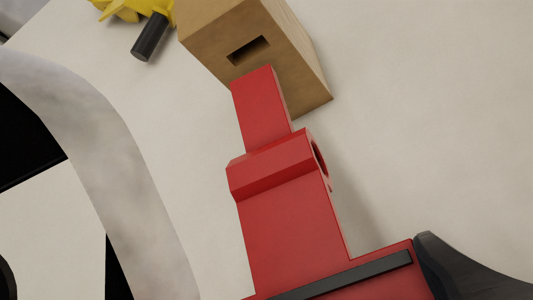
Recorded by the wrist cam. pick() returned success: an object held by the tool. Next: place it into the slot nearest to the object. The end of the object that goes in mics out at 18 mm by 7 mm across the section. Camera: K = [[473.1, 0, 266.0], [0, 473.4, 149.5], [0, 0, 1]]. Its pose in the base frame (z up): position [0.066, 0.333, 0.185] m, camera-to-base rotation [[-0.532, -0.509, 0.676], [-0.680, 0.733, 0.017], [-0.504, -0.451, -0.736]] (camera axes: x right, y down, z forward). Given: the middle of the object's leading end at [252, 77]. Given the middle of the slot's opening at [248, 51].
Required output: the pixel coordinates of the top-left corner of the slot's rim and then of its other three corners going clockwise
[225, 56], [261, 34], [271, 45], [235, 67]
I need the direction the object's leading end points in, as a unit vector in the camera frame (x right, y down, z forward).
[-0.23, -0.82, 0.53]
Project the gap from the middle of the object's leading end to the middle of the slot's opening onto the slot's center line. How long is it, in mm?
23.5 mm
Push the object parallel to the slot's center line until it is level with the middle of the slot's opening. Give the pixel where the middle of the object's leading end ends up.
[243, 39]
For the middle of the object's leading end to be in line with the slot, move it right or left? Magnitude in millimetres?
right, 0.9 mm
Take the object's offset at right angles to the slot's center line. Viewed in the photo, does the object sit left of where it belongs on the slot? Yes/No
Yes
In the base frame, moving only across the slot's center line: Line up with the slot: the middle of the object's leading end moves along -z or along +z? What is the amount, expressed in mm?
-z, 6.8 mm
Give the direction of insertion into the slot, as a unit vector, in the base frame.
[0.90, -0.44, 0.00]
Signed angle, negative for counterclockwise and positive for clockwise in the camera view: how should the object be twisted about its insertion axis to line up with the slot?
-6°
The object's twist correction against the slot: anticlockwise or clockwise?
The twist correction is anticlockwise.
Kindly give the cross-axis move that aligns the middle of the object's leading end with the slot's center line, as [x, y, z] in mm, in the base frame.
[0.8, 1.6, -6.8]
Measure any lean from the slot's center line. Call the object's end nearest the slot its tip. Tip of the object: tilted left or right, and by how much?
Left by 2°
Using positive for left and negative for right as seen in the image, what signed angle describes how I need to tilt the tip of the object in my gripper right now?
-2°
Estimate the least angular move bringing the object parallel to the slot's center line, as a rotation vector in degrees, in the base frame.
[2, 5, 0]
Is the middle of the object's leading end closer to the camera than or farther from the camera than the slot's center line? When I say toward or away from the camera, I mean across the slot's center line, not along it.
closer
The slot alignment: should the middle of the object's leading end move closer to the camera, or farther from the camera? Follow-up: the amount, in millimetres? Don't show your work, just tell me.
farther, 6.9 mm
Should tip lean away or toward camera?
away
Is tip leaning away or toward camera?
toward
